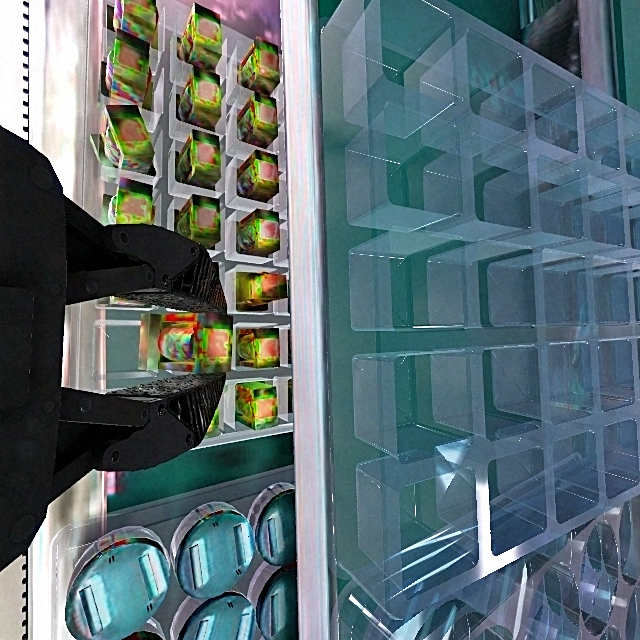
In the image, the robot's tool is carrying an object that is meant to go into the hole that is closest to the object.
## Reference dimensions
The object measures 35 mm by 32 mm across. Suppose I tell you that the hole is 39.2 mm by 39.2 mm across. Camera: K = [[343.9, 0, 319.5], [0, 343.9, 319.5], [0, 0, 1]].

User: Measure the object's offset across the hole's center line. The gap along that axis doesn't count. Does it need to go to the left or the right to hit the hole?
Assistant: left
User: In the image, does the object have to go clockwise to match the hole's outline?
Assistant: No.
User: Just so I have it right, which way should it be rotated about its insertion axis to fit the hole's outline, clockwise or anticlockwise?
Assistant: Anticlockwise
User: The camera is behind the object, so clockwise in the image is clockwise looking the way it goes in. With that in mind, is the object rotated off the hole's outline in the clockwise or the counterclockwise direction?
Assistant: It's rotated off in the clockwise direction.
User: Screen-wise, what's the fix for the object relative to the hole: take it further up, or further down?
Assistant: Take it further down on the screen.
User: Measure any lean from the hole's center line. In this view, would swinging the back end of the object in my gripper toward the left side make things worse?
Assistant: No
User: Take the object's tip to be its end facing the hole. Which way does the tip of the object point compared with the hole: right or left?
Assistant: Left
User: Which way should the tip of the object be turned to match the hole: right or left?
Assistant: Right
